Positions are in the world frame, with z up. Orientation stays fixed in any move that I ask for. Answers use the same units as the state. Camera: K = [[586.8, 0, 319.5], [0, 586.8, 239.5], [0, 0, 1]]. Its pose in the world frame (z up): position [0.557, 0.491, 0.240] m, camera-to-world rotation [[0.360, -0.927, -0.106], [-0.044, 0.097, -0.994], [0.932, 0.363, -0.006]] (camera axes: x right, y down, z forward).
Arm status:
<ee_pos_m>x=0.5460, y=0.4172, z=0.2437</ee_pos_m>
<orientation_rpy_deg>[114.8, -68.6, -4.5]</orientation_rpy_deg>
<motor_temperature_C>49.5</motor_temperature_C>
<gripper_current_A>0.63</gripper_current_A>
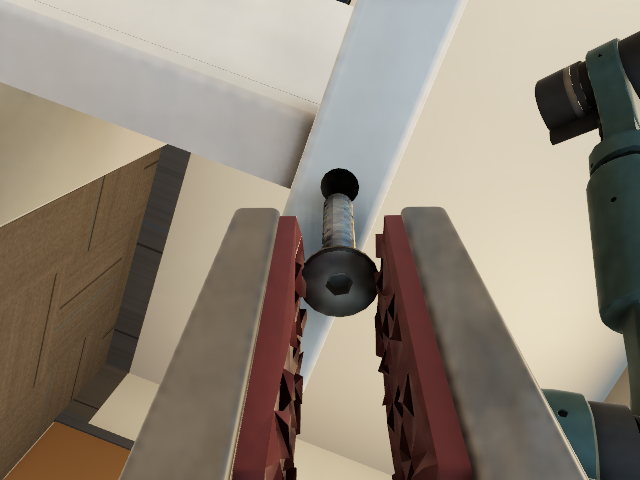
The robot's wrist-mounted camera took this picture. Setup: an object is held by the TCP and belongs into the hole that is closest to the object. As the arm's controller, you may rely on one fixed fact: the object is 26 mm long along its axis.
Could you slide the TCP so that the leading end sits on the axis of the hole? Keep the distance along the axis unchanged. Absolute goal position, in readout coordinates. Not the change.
x=0.5487, y=0.4181, z=0.2429
